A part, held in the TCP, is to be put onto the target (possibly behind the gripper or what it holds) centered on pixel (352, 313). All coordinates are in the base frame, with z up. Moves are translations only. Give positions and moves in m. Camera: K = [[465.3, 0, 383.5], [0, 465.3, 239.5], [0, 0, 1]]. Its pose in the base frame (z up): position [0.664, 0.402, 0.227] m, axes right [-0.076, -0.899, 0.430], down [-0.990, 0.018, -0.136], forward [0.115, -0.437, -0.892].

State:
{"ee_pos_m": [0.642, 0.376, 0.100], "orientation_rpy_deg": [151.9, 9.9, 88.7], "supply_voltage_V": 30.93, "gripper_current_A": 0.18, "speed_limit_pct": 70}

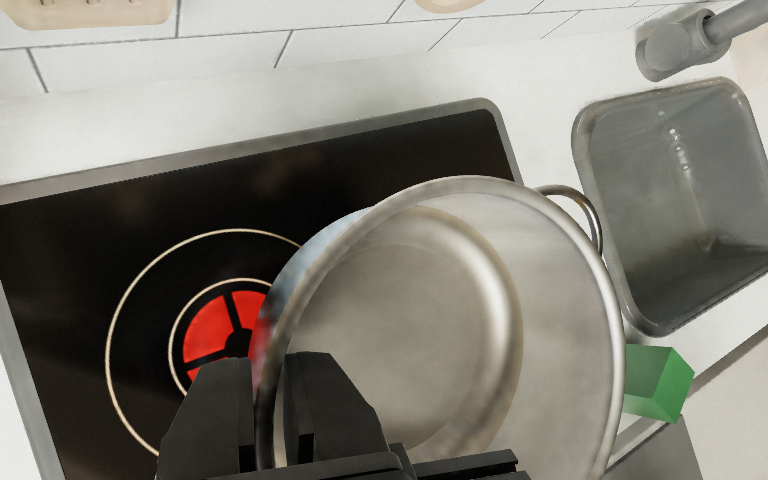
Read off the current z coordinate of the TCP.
0.100
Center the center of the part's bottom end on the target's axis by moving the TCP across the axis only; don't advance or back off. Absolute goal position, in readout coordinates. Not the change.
[0.655, 0.366, 0.100]
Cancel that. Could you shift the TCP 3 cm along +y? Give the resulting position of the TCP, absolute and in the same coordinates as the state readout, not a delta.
[0.642, 0.406, 0.100]
